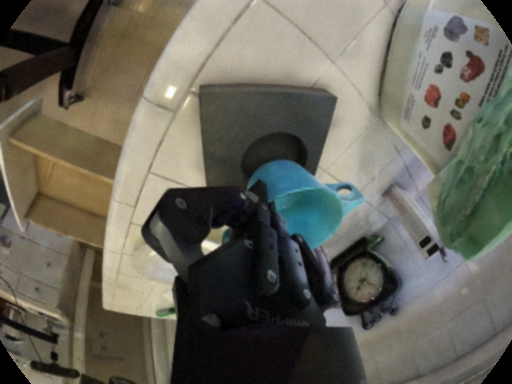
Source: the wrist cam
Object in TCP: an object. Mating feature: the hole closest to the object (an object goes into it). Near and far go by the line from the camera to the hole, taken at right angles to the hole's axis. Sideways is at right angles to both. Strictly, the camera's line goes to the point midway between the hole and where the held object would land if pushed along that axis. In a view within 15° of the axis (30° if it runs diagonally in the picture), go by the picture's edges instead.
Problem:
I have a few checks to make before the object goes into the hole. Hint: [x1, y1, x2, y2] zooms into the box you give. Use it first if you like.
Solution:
[180, 110, 360, 290]
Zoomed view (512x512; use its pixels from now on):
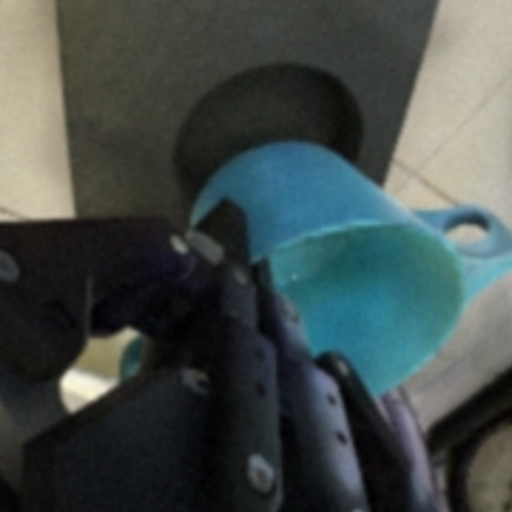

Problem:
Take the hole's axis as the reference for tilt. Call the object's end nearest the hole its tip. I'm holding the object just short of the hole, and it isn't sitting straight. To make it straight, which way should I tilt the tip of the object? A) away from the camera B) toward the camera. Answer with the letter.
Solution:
B

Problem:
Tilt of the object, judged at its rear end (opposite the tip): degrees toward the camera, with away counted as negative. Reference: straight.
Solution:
3°

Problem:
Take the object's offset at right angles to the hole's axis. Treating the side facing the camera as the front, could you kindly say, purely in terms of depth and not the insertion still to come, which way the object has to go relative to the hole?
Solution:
Toward the front
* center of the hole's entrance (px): (271, 151)
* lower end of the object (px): (276, 212)
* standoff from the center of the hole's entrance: 14.4 mm
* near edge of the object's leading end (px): (246, 149)
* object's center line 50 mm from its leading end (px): (314, 307)
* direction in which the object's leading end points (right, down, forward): [-0.19, -0.65, 0.73]
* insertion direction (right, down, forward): [-0.21, -0.69, 0.69]
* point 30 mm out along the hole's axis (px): (295, 202)
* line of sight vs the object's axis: 43°
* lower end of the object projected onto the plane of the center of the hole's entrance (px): (265, 188)
